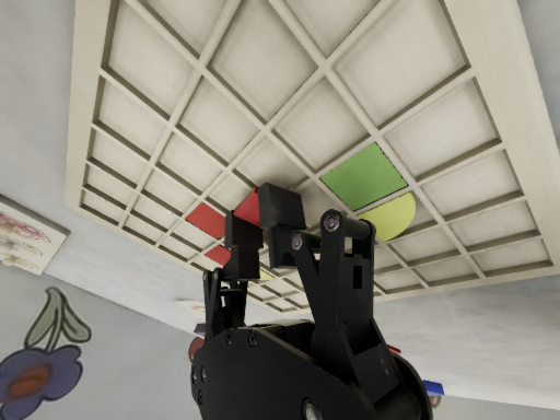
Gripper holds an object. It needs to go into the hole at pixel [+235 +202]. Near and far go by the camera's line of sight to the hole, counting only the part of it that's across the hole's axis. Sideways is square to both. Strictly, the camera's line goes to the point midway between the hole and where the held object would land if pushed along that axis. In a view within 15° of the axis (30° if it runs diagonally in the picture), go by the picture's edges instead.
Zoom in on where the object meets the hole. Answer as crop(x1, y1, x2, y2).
crop(210, 70, 440, 300)
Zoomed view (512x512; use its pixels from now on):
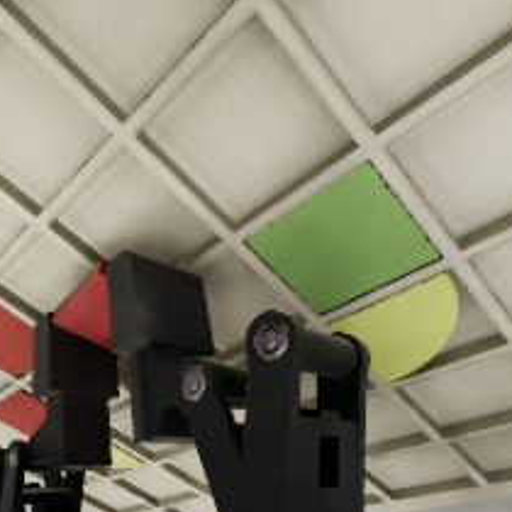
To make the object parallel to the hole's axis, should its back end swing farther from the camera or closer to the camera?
closer
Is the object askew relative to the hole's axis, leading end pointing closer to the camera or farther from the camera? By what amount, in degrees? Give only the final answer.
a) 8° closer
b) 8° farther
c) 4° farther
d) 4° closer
a
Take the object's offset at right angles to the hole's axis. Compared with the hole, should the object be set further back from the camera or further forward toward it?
Further back
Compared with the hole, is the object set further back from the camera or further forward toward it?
Further forward
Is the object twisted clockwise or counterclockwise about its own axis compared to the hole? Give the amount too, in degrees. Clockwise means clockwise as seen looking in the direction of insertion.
counterclockwise, 8°
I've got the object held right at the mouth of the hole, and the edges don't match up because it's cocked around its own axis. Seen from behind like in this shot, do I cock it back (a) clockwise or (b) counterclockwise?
a
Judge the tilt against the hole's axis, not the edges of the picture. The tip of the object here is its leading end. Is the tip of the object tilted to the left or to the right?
The tip is tilted to the left.
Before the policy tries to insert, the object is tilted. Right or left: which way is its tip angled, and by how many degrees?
Left, 8 degrees
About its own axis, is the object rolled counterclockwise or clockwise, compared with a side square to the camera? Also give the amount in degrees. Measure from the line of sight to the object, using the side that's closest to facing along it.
clockwise, 26°
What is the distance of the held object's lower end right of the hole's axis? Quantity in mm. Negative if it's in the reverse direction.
16.1
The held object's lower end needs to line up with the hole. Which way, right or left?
left
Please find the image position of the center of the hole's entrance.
[57, 295]
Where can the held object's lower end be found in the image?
[125, 311]
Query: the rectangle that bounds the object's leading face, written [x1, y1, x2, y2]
[50, 257, 206, 352]
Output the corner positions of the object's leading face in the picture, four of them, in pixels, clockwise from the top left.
[102, 257], [206, 308], [143, 352], [50, 314]
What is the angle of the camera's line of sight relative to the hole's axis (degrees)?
49°
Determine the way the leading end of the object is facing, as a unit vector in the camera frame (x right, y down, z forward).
[0.09, -0.82, 0.56]
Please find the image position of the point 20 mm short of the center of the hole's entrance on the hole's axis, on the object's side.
[26, 358]
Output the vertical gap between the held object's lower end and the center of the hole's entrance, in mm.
7.0 mm
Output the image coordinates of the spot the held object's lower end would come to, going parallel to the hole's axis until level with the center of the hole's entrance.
[132, 291]
